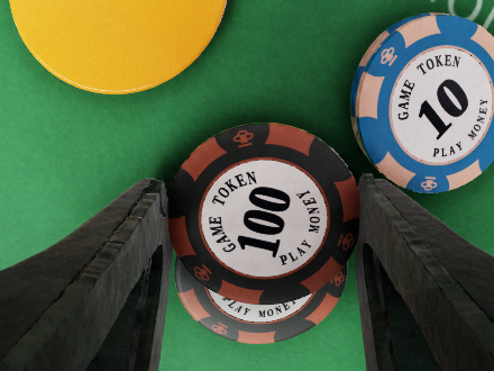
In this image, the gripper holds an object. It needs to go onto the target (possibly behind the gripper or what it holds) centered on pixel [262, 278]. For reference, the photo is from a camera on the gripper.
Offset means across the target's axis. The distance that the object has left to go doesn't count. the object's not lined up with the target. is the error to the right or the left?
to the right

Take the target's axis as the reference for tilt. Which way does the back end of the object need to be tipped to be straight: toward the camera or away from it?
The back end needs to be tipped away from the camera.

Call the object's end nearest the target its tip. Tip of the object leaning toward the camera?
No

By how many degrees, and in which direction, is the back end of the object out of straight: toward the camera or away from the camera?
5.6°, toward the camera

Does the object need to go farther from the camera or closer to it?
Farther from the camera, by 17.3 mm.

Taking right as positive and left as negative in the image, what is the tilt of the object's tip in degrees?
3.5°

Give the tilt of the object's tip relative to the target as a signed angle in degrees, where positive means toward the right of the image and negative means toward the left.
+3.5°
